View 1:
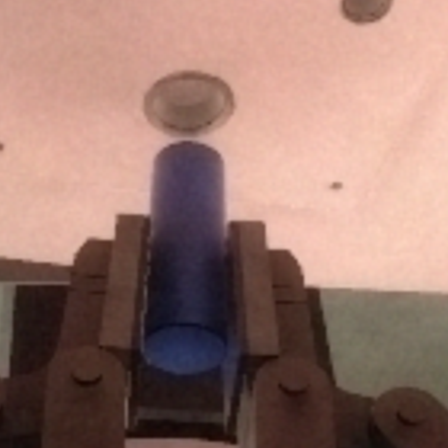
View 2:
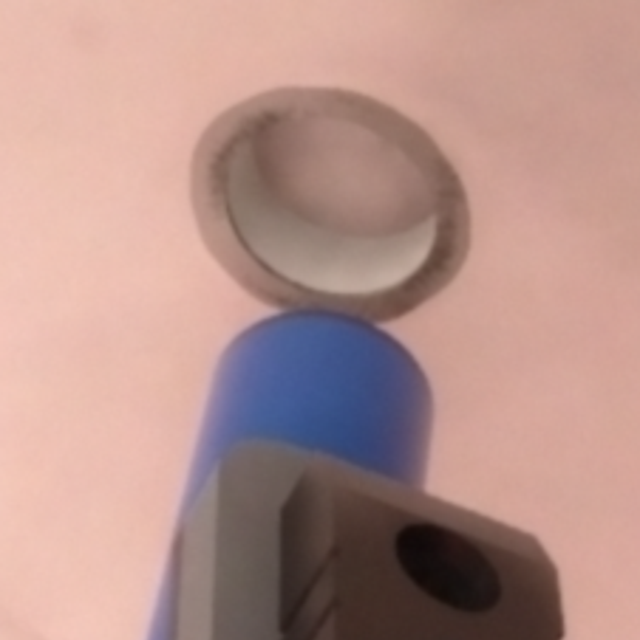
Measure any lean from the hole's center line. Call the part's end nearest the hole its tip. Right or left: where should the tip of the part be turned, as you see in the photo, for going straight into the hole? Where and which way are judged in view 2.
right

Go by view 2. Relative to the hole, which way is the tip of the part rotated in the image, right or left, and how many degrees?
Left, 5 degrees

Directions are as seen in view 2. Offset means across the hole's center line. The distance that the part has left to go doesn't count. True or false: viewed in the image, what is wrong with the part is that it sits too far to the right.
True

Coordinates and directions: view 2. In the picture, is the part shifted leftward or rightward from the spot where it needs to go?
It's shifted rightward.

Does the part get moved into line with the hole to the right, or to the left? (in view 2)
left

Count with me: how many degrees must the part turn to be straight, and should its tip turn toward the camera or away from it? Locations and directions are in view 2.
4 degrees, toward the camera.

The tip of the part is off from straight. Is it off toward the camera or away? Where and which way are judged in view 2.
away

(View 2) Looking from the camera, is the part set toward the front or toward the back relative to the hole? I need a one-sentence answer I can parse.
It is set toward the front.
